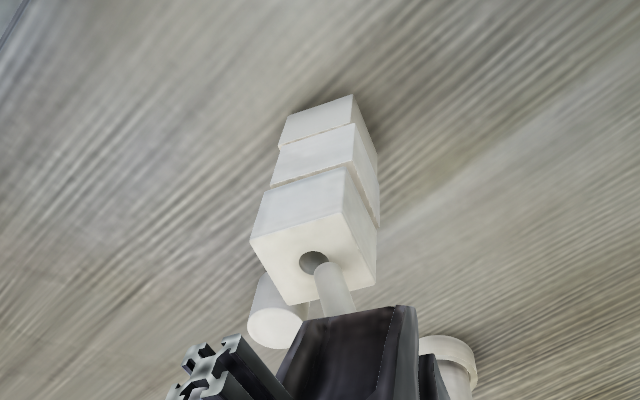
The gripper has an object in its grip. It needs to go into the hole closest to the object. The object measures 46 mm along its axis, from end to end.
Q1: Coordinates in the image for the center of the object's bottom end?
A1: [327, 273]
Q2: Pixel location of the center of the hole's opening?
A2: [314, 263]
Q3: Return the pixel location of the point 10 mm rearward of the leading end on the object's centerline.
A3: [333, 293]
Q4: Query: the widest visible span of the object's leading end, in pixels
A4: 29
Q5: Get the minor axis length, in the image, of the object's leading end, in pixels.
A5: 23
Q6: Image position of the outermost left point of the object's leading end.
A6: [313, 273]
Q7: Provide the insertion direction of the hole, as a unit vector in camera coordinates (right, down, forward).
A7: [0.09, -0.56, 0.83]
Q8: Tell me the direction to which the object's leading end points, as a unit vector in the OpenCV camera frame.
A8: [-0.17, -0.44, 0.88]
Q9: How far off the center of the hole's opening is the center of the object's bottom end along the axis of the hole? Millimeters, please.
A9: 2 mm
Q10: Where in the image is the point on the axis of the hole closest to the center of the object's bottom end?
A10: [313, 268]
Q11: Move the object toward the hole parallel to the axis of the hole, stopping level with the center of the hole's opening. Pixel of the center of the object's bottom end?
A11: [328, 268]
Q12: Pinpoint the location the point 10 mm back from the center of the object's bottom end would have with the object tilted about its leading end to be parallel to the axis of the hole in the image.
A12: [324, 296]
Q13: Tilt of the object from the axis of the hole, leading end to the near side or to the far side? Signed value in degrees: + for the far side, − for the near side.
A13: 9.1
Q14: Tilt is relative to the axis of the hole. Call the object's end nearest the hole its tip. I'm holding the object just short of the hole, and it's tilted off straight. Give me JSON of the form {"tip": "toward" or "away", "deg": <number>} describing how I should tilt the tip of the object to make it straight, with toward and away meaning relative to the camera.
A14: {"tip": "toward", "deg": 9.1}
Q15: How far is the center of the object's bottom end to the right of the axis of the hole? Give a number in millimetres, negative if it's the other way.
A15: 4
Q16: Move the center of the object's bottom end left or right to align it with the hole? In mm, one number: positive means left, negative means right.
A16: 4
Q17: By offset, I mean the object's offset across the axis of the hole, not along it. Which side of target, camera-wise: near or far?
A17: Far.
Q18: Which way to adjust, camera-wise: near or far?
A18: Near.
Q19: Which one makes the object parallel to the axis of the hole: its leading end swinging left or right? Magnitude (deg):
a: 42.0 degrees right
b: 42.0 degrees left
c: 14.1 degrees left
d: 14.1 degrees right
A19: d
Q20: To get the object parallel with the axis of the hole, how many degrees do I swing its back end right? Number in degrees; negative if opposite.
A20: -14.1
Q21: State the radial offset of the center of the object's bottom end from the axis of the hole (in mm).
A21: 5
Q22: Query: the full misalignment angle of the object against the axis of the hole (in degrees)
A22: 16.7
